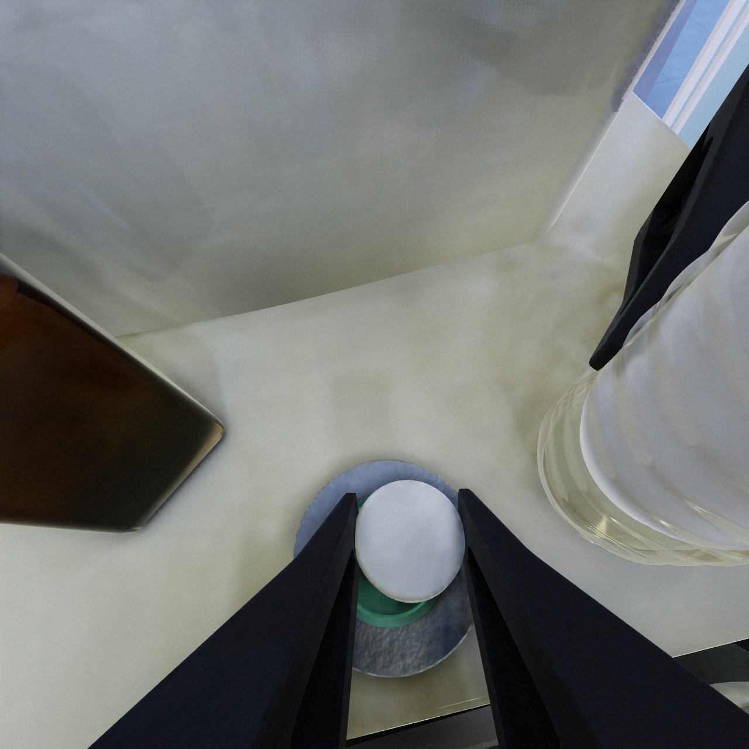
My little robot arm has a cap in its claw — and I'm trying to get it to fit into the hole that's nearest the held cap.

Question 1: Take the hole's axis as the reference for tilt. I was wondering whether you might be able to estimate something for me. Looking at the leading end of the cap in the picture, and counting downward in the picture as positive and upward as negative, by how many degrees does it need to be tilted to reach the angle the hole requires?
-6°

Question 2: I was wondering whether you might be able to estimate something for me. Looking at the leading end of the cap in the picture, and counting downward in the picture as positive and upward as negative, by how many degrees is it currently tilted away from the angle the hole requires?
+6°

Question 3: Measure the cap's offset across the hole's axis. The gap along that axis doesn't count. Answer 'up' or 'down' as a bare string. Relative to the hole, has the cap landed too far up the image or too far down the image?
up

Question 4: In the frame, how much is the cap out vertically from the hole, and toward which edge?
3.3 mm, toward the top edge

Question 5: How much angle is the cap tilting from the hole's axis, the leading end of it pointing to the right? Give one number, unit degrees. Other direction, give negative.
0

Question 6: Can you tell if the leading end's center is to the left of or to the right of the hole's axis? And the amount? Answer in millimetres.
7.0 mm right

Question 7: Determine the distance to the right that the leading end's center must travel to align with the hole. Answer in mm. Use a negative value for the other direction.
-7.0
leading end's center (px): (409, 543)
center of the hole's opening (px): (386, 555)
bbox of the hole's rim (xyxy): [334, 499, 440, 619]
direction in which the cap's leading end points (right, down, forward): [0.09, 0.54, 0.84]

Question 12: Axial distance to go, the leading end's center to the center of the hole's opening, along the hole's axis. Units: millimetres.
Can't tell exactly from nearly end-on: about 0 to 6 mm. A look from the side would help.
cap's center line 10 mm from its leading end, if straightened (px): (408, 541)
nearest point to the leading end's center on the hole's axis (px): (386, 555)
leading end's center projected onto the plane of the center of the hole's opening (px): (409, 543)
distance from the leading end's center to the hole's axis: 7.8 mm
